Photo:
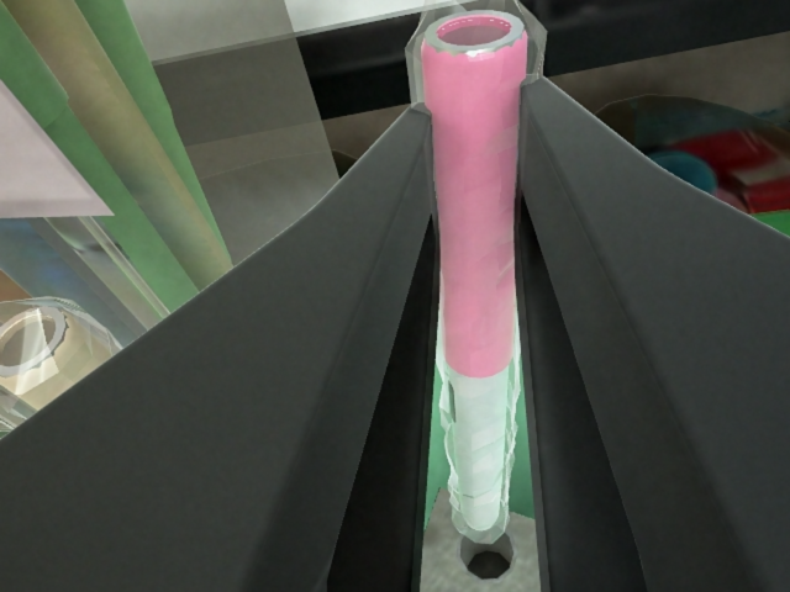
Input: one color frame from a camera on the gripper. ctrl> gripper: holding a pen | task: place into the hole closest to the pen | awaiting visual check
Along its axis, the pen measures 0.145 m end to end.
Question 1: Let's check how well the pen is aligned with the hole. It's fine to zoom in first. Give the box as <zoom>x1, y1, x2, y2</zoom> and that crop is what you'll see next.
<zoom>410, 392, 610, 592</zoom>
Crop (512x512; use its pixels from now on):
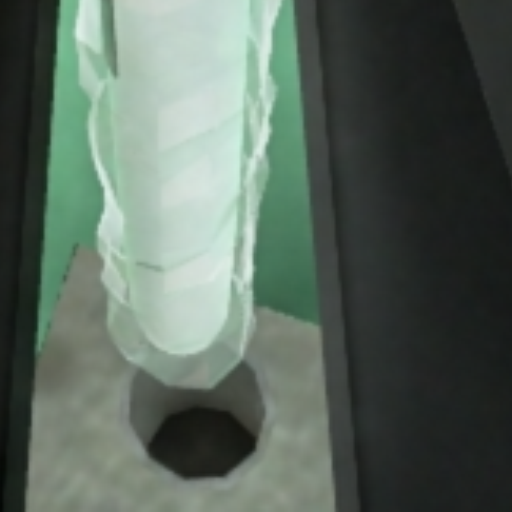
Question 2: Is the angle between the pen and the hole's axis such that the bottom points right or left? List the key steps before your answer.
Bottom at (180, 318)
50 mm back along its center line: (177, 96)
If it were straight, that would be at (155, 145)
The difference has a component of 26.6 px right
At about 11.51 px/mm, that's 26.6 / 11.51 = 2.3 mm
Its tail end leans asin(2.3 / 50) = 3° that way, so its bottom points left
Answer: Left
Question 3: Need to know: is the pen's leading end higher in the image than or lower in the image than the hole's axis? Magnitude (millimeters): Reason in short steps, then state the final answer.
Bottom at (180, 318), hole at (195, 405)
Gap along the axis ≈ 31.9 mm
Pushed straight in, it lands at (191, 391)
Its miss has a component of 14.6 px toward the top of the picture
Scale that way ≈ 8.19 px/mm
Offset = 14.6 / 8.19 = 1.8 mm
Answer: Higher, 1.8 mm
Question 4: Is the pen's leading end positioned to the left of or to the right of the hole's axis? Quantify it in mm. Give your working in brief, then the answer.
Bottom at (180, 318), hole at (195, 405)
Gap along the axis ≈ 31.9 mm
Pushed straight in, it lands at (191, 391)
Its miss has a component of 3.5 px left
Scale that way ≈ 7.7 px/mm
Offset = 3.5 / 7.7 = 0.5 mm
Answer: Left, 0.5 mm
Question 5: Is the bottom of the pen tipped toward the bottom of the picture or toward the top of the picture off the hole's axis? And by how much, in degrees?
Down, 5°
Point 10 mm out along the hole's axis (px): (193, 385)
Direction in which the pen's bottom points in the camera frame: [0.12, 0.68, 0.72]
